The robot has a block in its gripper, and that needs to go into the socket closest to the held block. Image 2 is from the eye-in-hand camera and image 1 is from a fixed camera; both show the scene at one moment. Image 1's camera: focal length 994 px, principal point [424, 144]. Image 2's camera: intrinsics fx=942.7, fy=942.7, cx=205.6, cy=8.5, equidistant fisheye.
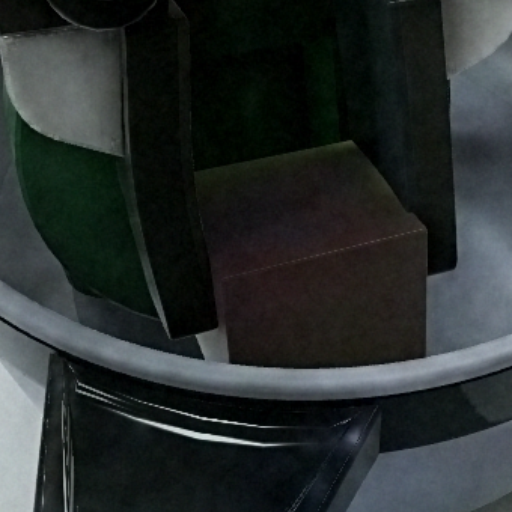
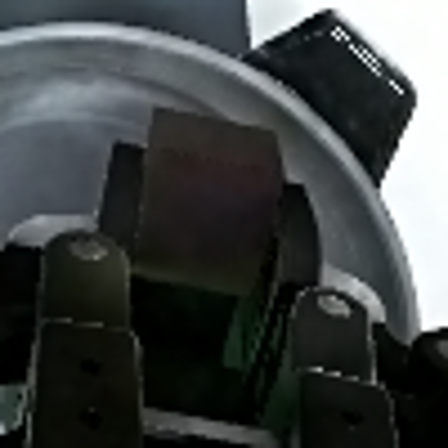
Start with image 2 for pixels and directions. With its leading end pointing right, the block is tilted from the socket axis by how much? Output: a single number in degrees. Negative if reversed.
0

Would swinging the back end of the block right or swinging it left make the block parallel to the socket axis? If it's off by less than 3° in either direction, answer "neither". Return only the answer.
neither

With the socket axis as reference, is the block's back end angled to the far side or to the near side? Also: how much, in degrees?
far side, 3°

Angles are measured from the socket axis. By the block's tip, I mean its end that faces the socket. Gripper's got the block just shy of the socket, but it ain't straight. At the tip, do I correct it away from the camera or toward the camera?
Away

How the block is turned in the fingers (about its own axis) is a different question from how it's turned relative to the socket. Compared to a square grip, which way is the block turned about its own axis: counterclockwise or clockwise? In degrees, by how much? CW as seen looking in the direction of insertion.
clockwise, 1°

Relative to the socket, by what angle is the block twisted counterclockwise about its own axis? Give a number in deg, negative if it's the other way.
-1

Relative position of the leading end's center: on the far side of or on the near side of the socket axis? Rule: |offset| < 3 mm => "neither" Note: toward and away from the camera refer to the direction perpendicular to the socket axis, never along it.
far side

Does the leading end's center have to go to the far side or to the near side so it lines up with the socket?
near side
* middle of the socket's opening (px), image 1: [253, 136]
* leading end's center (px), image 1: [271, 234]
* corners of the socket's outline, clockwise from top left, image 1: [148, 69], [331, 35], [344, 194], [177, 236]
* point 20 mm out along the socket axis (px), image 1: [298, 195]
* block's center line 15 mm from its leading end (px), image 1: [305, 293]
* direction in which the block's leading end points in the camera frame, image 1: [-0.42, -0.43, 0.80]
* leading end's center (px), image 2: [188, 255]
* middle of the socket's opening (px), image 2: [173, 319]
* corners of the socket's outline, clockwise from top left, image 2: [111, 273], [237, 296], [243, 370], [99, 345]
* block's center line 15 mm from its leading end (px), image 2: [204, 186]
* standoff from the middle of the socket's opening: 8 mm
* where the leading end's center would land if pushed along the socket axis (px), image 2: [180, 289]
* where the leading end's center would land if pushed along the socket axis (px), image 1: [255, 209]
